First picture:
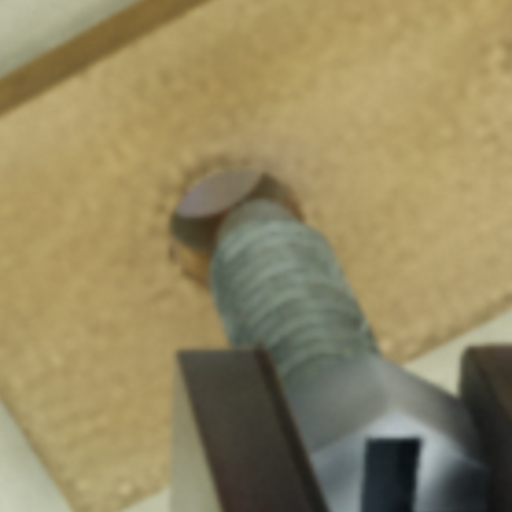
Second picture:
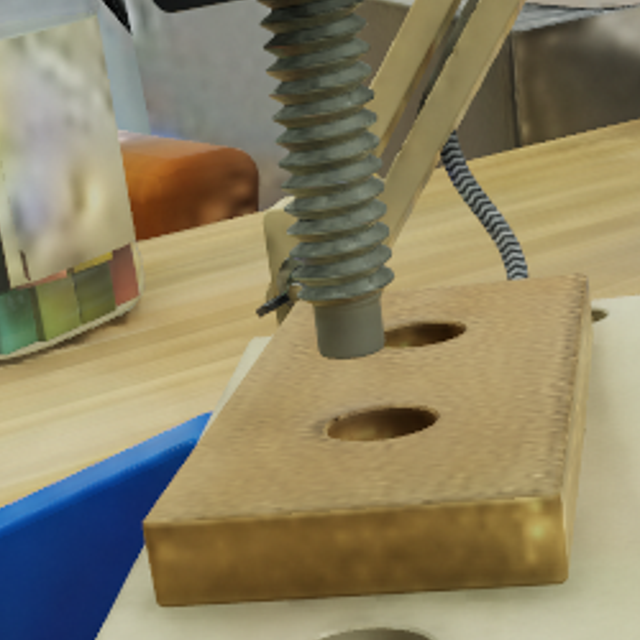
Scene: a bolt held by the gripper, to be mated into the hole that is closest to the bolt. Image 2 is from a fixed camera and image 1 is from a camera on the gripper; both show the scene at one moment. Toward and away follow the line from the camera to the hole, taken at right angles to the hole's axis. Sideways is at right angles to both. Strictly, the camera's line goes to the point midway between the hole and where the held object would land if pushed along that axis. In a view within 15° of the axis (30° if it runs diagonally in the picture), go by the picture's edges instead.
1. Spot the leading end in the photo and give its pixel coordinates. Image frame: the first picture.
(256, 235)

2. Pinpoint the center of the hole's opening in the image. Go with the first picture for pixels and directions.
(236, 232)

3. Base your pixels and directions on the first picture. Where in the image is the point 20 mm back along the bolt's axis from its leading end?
(299, 338)

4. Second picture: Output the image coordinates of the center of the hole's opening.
(381, 422)

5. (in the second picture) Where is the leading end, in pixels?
(352, 351)

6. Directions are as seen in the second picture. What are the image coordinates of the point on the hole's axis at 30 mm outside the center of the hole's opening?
(346, 150)

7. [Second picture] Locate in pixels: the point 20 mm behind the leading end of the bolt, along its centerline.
(330, 170)

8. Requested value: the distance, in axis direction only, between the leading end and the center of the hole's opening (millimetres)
7.8

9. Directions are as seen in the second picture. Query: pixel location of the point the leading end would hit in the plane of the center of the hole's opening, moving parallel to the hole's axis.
(361, 419)

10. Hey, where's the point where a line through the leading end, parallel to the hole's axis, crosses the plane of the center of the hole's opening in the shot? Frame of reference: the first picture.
(241, 201)

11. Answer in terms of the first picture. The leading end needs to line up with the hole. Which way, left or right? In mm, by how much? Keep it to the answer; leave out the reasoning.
1.5 mm left

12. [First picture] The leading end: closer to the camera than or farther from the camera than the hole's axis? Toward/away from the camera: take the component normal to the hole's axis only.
Closer

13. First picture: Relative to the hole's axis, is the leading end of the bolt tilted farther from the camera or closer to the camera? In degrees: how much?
1° closer
